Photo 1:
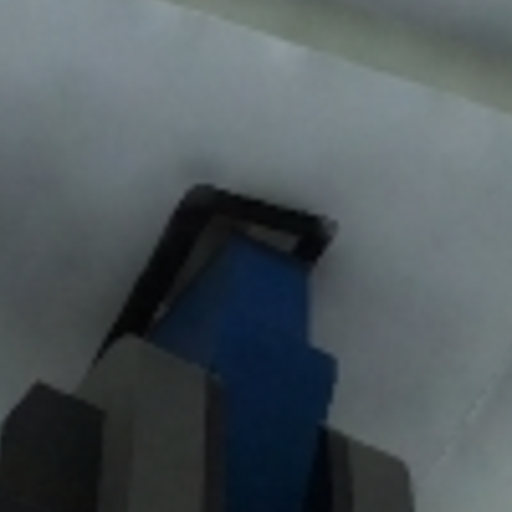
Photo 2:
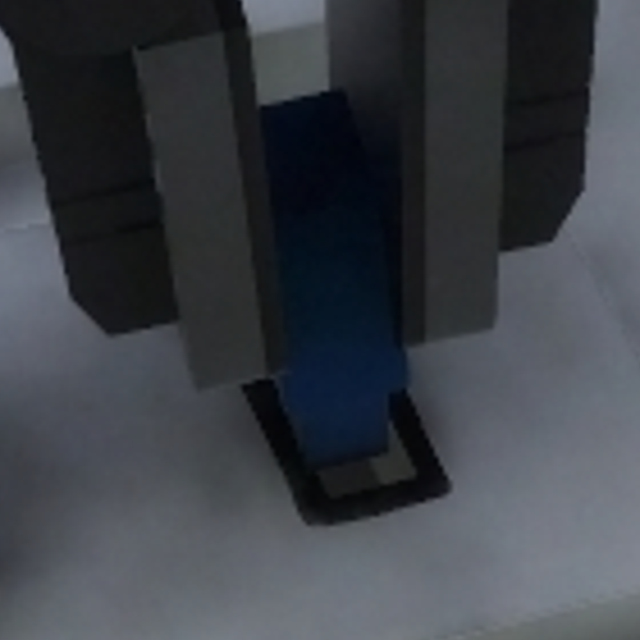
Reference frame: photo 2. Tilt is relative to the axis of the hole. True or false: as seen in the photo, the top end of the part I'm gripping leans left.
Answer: True

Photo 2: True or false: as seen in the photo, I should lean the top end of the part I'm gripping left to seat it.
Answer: False

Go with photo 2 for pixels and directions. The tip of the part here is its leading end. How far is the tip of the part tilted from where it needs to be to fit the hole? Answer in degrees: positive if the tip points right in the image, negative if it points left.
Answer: +5.0°

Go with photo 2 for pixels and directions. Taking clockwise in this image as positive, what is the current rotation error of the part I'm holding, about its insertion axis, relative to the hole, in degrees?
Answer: +5.7°

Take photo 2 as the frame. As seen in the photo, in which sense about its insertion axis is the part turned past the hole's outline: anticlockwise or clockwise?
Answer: clockwise

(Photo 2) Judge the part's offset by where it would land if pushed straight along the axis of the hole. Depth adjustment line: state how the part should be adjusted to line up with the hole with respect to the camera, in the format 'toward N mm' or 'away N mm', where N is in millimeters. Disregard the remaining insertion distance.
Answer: toward 1.0 mm

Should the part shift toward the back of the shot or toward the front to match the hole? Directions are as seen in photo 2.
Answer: Toward the front

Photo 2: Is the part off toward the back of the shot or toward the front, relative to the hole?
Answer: Toward the back

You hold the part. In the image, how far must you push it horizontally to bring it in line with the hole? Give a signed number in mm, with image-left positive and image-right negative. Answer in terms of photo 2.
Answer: -1.1 mm

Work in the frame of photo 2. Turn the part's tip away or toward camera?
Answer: toward

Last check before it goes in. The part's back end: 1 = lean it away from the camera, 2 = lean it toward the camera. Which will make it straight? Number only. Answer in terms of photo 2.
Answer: 1
